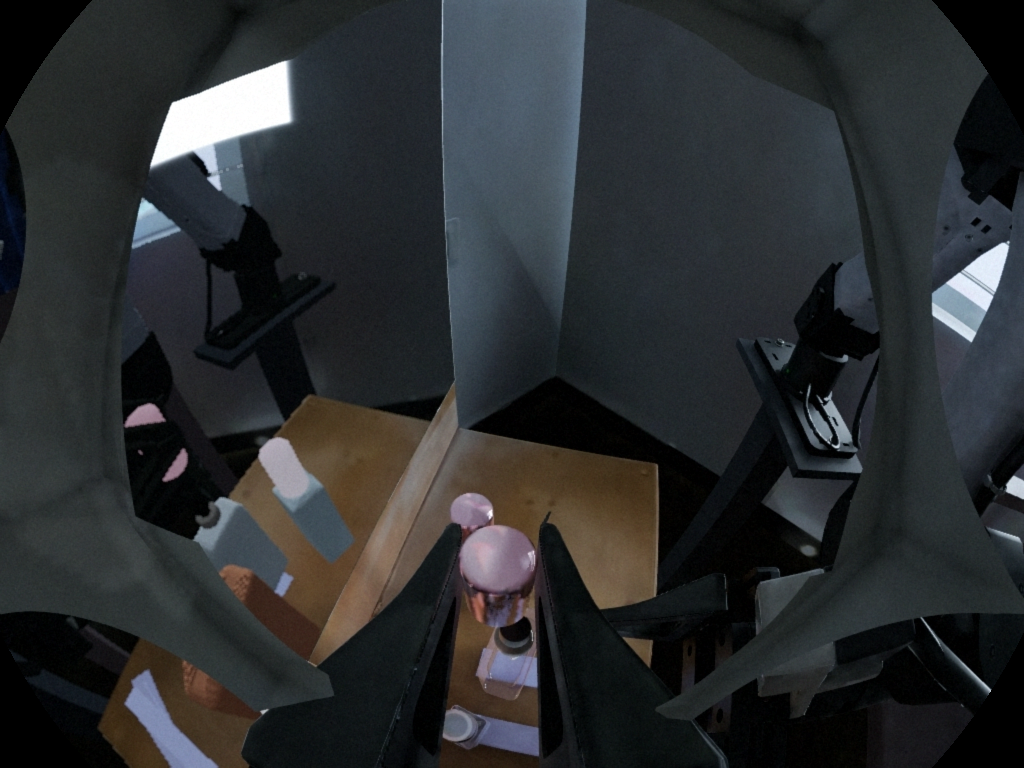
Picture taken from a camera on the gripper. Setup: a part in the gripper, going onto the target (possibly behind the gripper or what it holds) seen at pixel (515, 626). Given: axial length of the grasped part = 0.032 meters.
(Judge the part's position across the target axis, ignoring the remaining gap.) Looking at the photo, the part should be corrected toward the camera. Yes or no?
Yes

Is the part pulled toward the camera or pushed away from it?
pushed

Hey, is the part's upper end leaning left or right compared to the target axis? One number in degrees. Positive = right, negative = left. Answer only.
0.0

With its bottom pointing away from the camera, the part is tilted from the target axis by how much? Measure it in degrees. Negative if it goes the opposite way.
0.4

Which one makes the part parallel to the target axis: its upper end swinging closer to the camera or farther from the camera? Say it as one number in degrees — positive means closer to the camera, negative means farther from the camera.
-0.4

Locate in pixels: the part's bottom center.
[498, 598]

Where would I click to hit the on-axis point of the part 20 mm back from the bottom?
[498, 573]

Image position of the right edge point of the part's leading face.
[530, 599]

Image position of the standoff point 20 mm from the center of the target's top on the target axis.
[517, 610]

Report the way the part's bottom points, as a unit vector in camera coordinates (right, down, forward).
[-0.03, 0.77, 0.63]

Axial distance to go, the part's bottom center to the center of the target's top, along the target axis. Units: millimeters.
26 mm

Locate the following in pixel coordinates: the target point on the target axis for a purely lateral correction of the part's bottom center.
[518, 604]

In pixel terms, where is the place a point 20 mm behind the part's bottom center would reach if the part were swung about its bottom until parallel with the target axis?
[498, 572]

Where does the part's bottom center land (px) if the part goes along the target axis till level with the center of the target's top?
[498, 621]
